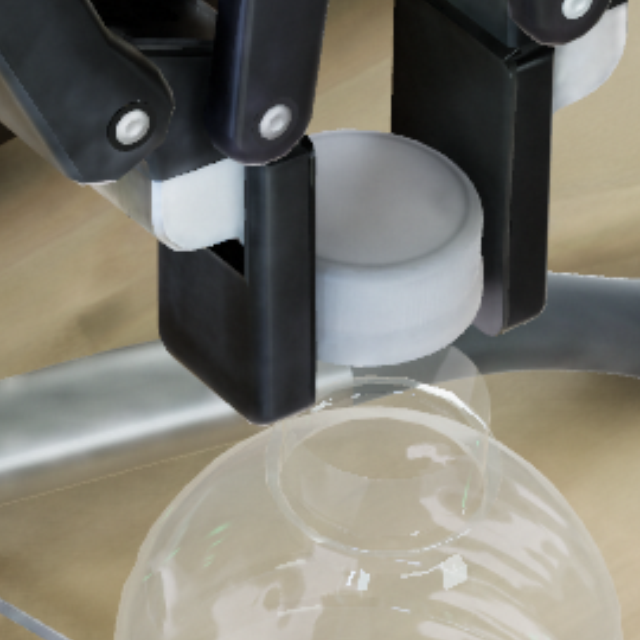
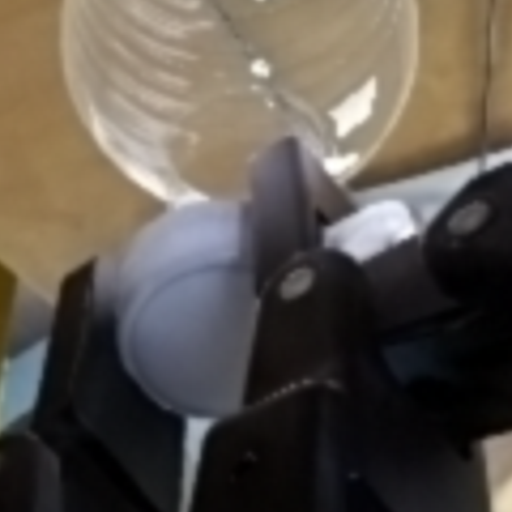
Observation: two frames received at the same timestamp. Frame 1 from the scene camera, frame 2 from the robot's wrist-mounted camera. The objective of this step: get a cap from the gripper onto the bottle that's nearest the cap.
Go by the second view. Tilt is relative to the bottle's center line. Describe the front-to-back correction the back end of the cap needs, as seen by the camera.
Leaning away from the camera

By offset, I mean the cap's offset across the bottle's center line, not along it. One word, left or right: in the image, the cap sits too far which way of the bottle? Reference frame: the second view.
left

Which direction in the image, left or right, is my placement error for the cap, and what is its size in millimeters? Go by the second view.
Left, 4.2 mm

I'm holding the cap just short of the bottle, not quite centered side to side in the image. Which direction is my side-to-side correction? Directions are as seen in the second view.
Rightward.

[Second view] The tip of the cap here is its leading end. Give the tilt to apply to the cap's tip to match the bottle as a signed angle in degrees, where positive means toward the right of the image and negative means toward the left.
+2°

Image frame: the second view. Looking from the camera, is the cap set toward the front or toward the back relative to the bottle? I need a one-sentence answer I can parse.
It is set toward the front.

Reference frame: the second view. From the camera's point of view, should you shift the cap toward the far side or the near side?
The far side
